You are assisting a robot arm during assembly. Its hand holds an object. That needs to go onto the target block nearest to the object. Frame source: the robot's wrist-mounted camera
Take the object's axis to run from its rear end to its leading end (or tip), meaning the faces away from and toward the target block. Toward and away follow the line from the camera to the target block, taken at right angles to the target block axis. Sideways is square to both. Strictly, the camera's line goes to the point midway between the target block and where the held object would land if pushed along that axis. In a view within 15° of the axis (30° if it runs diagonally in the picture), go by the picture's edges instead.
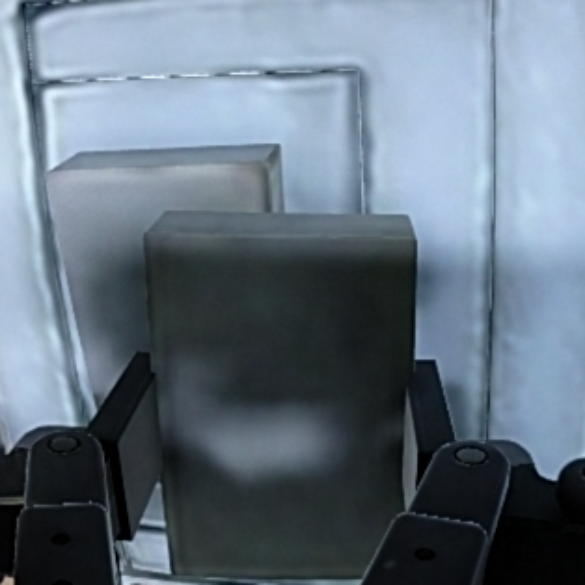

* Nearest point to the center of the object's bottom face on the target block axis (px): (156, 361)
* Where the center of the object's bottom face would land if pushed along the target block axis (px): (297, 361)
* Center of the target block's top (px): (172, 336)
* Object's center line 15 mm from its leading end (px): (283, 422)

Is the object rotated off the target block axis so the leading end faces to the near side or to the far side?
Far side
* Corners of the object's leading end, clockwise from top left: (161, 209), (413, 211), (400, 534), (184, 528)
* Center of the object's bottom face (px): (288, 388)

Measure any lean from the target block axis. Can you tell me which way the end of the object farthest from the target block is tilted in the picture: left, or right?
Right

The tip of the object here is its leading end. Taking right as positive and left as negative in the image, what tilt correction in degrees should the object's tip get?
3°
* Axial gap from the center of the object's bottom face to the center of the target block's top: 11.7 mm

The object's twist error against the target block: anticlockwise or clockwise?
The twist error is clockwise.

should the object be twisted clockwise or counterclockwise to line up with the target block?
counterclockwise
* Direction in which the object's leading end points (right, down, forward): [0.03, -0.15, 0.99]

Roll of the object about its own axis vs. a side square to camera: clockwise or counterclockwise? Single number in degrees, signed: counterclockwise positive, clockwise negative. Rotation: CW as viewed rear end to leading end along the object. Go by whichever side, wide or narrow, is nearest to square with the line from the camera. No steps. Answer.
+9
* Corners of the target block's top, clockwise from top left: (43, 166), (266, 162), (295, 484), (101, 468)
